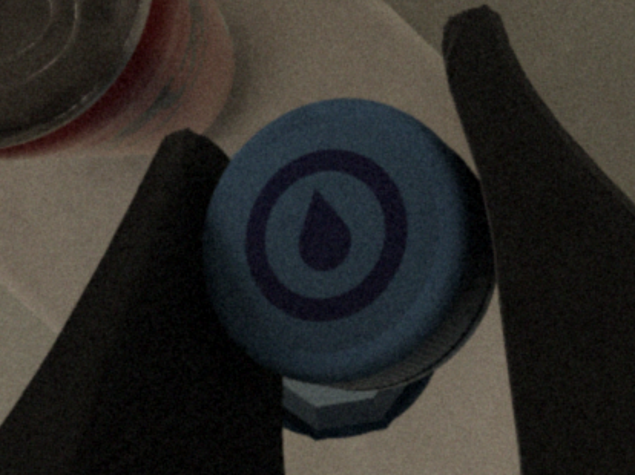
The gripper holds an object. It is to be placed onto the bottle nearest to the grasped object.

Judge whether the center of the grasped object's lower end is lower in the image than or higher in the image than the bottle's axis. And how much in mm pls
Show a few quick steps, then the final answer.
Leading end at (367, 256), bottle at (336, 351)
Gap along the axis ≈ 12.0 mm
Pushed straight on, it lands at (359, 244)
Its miss has a component of 106.8 px up in the image
Scale that way ≈ 7.37 px/mm
Offset = 106.8 / 7.37 = 14.5 mm
Answer: higher, 14.5 mm

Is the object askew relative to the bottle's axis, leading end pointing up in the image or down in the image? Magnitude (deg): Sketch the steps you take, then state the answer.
Leading end at (367, 256)
10 mm back along its center line: (335, 239)
If it were straight, that would be at (376, 268)
The difference has a component of 27.1 px up in the image
At about 9.33 px/mm, that's 27.1 / 9.33 = 2.9 mm
Its rear end leans asin(2.9 / 10) = 17° that way, so its leading end points down in the image
Answer: down, 17 deg

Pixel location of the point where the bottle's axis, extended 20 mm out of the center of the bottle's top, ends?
(346, 396)

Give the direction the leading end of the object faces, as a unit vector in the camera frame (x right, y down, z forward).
[0.39, 0.20, 0.90]

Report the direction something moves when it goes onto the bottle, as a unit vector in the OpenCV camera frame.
[-0.04, -0.11, 0.99]

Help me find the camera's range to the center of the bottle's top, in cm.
10.9 cm

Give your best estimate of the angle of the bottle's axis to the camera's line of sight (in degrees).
15 deg

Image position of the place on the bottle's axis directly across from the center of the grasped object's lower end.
(342, 376)
